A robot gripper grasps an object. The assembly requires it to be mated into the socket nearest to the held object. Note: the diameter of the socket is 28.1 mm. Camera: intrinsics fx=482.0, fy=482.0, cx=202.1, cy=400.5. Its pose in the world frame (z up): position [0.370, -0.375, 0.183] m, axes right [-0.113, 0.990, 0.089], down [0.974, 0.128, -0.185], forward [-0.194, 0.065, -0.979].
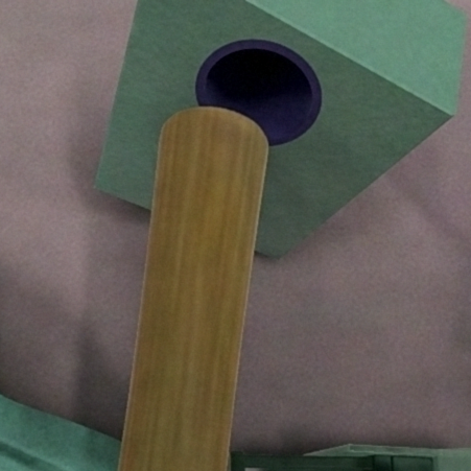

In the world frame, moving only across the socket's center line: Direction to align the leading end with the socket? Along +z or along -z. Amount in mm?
0.5 mm -z
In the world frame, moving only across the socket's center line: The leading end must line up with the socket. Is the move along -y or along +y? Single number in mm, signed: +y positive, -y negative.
8.3
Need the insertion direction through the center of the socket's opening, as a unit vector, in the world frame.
[-1.00, 0.09, 0.00]
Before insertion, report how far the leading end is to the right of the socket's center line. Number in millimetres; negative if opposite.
-8.4
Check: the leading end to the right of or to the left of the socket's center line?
Left
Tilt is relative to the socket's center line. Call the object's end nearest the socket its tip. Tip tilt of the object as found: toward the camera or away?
As found, the tip is tilted 10° toward the camera.
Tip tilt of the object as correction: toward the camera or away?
As correction, the tip should be tilted 10° away from the camera.
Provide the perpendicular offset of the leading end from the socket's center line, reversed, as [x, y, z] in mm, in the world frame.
[0.7, 8.3, -0.5]
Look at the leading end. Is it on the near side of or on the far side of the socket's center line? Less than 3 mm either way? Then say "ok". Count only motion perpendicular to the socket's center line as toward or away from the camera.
ok
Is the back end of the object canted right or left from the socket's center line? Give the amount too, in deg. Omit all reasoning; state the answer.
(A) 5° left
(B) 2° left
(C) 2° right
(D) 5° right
D
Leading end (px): (215, 137)
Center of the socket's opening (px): (257, 99)
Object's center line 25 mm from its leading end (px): (202, 236)
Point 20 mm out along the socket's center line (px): (243, 166)
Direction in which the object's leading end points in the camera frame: [0.13, -0.99, 0.02]
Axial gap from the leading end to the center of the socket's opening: 14.2 mm
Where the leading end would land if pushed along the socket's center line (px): (226, 89)
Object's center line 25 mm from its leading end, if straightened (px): (194, 226)
